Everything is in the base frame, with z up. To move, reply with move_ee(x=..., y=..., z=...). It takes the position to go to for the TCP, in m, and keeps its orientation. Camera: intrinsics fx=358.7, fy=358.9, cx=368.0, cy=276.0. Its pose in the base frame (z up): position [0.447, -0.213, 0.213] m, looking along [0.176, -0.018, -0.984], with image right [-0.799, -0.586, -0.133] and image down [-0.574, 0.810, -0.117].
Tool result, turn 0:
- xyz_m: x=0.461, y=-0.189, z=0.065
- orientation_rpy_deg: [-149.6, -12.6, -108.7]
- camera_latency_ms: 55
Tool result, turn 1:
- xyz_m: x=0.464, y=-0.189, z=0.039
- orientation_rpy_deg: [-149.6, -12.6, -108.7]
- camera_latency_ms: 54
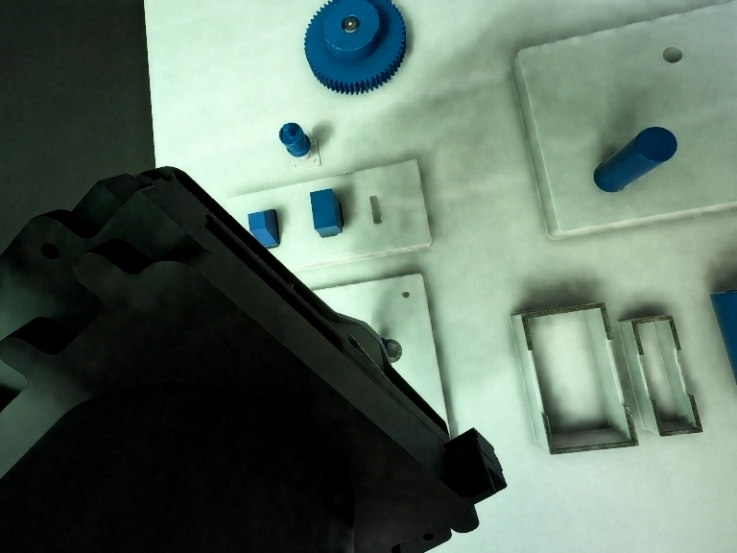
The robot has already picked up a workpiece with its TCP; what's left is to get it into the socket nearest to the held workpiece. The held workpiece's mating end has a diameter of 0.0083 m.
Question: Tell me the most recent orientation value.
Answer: [-149.6, -12.6, -108.7]

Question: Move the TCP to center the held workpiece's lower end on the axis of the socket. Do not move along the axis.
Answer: move_ee(x=0.458, y=-0.189, z=0.039)

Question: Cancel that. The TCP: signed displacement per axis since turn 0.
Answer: x=0.003, y=0.000, z=-0.026
